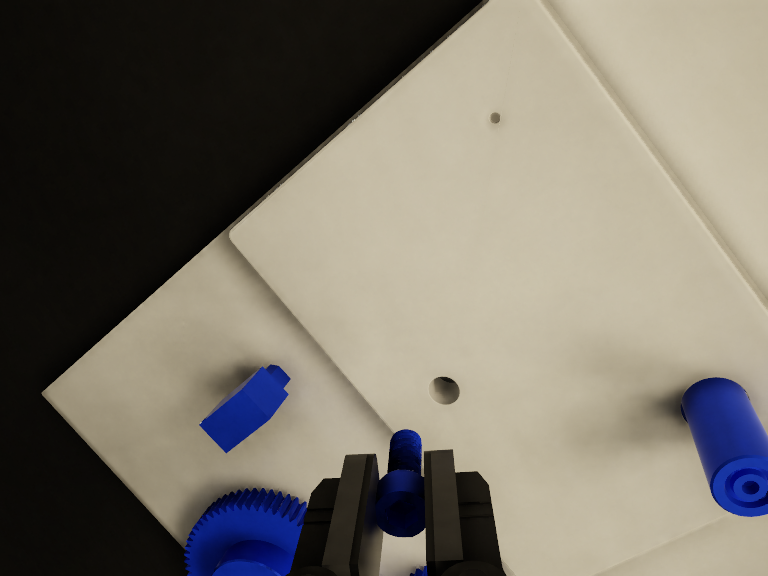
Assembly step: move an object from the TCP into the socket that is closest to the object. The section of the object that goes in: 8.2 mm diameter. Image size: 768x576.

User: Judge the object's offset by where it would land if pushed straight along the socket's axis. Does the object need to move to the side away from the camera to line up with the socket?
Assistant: No
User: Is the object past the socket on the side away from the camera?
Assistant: Yes
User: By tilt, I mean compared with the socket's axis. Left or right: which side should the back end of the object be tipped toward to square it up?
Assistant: Left
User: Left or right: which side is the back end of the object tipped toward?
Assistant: Right
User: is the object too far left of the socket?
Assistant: yes
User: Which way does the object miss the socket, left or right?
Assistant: left
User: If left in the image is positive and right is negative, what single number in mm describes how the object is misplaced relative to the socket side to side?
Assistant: +5.1 mm
